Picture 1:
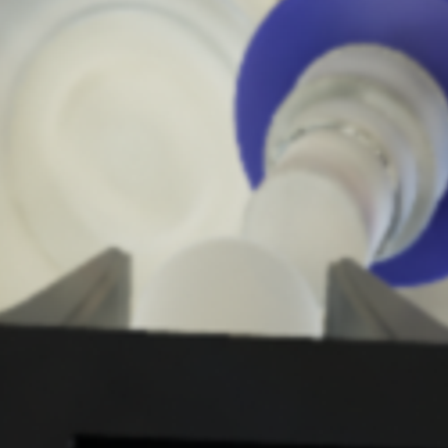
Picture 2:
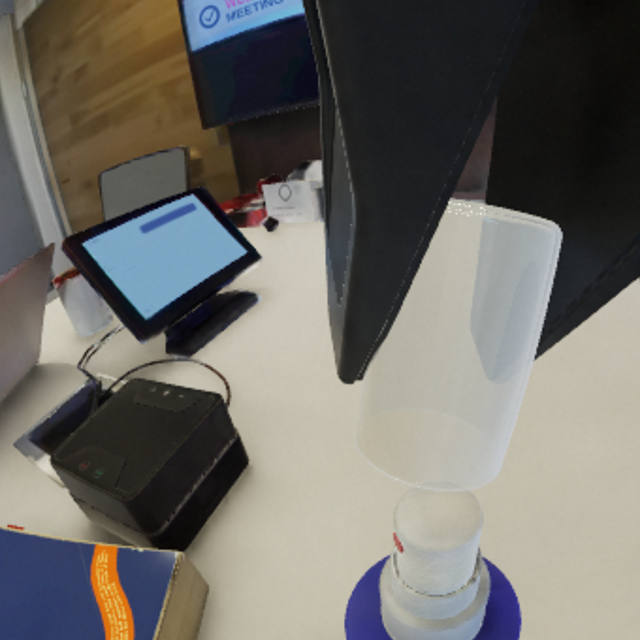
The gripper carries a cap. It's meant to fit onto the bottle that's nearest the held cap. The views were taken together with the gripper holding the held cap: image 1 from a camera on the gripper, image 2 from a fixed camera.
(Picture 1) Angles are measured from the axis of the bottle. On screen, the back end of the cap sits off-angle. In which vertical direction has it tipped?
Up
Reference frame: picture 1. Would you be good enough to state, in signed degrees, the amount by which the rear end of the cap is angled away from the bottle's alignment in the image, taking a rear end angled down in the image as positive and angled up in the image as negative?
-6.7°
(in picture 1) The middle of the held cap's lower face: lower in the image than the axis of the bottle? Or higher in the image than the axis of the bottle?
Lower
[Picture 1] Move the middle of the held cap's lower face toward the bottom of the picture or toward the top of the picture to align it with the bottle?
Up
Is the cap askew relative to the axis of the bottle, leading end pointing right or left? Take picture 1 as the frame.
Left
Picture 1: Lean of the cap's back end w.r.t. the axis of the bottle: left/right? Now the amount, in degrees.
16.0° right
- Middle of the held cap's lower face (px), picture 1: (227, 343)
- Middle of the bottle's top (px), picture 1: (303, 241)
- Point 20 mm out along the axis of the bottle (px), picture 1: (262, 307)
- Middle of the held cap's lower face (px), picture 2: (429, 444)
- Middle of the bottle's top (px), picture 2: (438, 513)
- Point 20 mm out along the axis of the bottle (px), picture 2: (441, 437)
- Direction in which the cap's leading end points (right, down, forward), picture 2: [-0.12, 0.89, 0.43]
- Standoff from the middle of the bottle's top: 22.6 mm
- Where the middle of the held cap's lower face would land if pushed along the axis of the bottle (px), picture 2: (428, 532)
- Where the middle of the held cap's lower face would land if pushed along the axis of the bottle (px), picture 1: (277, 264)
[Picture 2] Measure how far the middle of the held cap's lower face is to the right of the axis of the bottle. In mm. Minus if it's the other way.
-1.8
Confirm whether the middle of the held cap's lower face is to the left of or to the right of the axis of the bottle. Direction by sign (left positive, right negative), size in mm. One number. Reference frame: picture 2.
1.8
